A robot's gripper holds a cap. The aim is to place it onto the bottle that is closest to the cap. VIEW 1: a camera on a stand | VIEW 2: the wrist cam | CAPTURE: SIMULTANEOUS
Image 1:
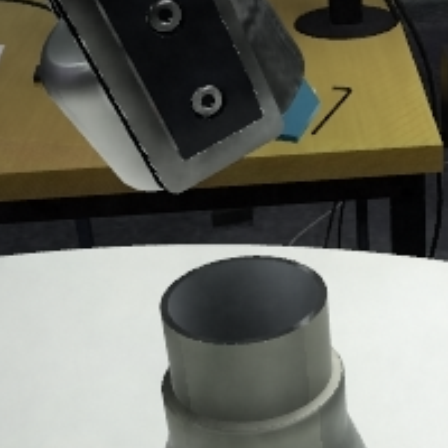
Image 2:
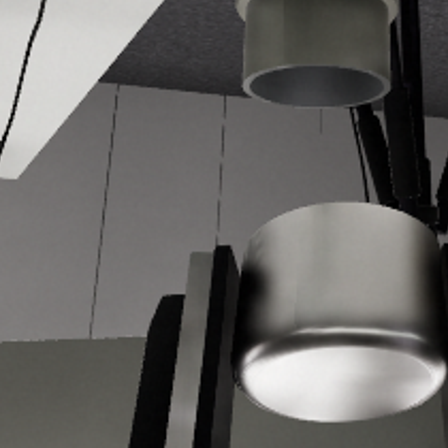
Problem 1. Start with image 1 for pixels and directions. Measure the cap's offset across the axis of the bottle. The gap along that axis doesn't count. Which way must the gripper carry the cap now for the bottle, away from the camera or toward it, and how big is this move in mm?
Toward the camera, 5.3 mm.
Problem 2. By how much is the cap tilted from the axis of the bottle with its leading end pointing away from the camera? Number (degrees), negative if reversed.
8.3
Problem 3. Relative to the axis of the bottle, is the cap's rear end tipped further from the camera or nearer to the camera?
Nearer
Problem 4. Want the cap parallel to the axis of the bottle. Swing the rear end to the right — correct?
Yes
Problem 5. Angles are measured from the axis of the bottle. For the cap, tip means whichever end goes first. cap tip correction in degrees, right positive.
-26.4
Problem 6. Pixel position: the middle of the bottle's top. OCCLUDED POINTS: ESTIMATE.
(243, 296)
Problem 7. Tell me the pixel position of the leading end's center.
(213, 117)
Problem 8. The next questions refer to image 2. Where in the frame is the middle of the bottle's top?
(317, 88)
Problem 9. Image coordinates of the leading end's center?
(343, 254)
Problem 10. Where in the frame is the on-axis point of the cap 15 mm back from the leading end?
(343, 325)
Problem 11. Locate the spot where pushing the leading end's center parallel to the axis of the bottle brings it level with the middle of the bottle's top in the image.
(343, 88)
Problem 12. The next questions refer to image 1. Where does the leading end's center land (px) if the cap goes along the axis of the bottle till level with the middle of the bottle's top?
(232, 283)
